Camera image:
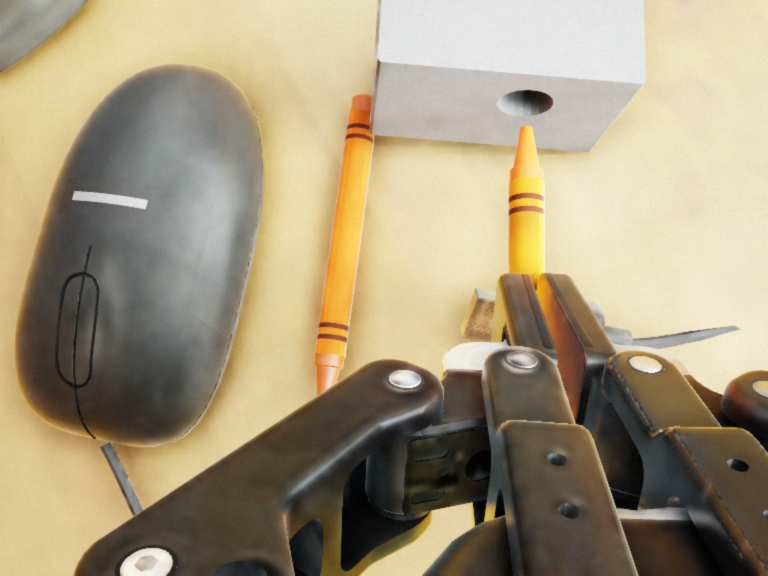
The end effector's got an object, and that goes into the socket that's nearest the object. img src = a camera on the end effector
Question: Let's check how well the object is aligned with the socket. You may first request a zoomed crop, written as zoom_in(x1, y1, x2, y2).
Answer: zoom_in(430, 50, 620, 240)
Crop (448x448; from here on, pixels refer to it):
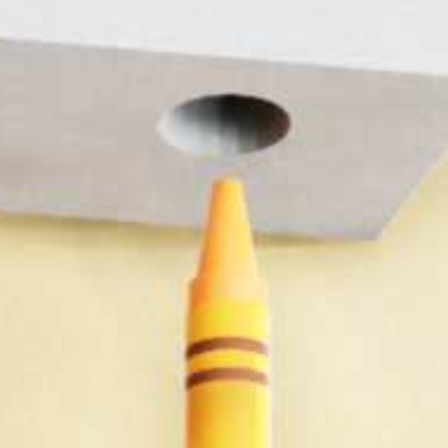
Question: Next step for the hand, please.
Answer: It's lined up and straight, so guide it straight in.
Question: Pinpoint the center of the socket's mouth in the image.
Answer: (224, 126)
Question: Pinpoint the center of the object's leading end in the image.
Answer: (226, 180)
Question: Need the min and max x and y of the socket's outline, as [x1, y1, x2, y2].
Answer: [158, 94, 290, 156]
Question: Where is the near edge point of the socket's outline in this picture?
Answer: (224, 94)
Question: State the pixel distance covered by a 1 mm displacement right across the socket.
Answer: 10.4
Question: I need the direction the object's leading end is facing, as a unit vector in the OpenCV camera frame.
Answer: [0.04, -0.97, 0.23]
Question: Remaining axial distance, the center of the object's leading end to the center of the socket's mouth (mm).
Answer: 5 mm
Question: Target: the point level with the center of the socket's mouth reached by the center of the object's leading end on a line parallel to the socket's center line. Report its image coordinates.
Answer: (227, 133)
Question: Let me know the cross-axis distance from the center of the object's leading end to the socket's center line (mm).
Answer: 2 mm
